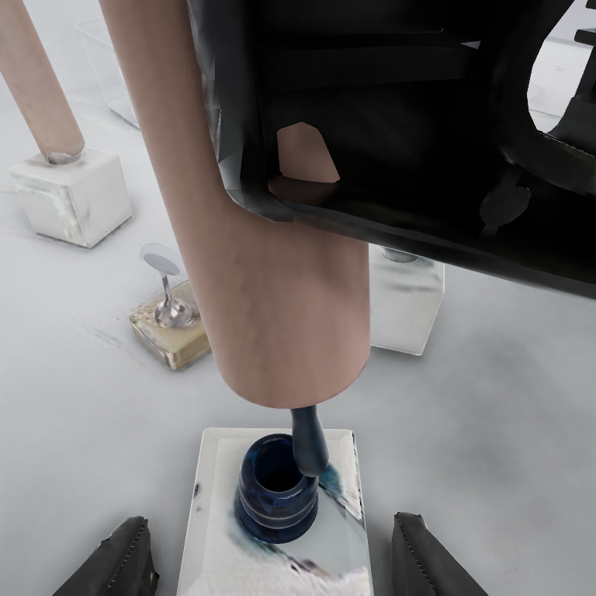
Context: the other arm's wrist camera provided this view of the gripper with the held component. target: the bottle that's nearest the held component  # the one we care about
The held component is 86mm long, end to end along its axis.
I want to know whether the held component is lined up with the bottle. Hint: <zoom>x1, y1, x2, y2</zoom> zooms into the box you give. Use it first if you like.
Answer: <zoom>180, 310, 460, 590</zoom>
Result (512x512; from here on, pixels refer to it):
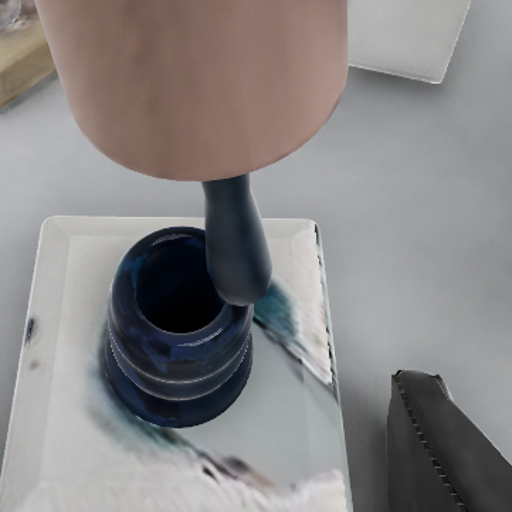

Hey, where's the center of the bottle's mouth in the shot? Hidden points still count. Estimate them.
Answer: [181, 283]

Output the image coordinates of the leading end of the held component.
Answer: [243, 285]

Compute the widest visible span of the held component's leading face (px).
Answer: 58 px

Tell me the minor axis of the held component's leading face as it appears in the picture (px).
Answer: 54 px

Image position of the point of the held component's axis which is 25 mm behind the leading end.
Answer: [206, 64]

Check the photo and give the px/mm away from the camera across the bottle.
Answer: 11.7

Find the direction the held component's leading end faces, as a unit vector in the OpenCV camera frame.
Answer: [0.11, 0.74, 0.66]

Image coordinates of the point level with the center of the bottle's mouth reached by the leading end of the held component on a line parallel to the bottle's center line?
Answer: [239, 312]

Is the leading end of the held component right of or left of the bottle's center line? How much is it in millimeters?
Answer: right, 4.9 mm

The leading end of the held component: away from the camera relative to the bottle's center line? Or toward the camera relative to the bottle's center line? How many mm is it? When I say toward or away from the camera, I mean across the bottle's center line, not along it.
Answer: toward, 2.0 mm

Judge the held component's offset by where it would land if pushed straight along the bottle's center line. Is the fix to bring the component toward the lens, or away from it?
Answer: Away from the lens, 2.0 mm.

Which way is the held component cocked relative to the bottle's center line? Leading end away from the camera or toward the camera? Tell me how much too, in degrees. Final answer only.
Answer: 0°
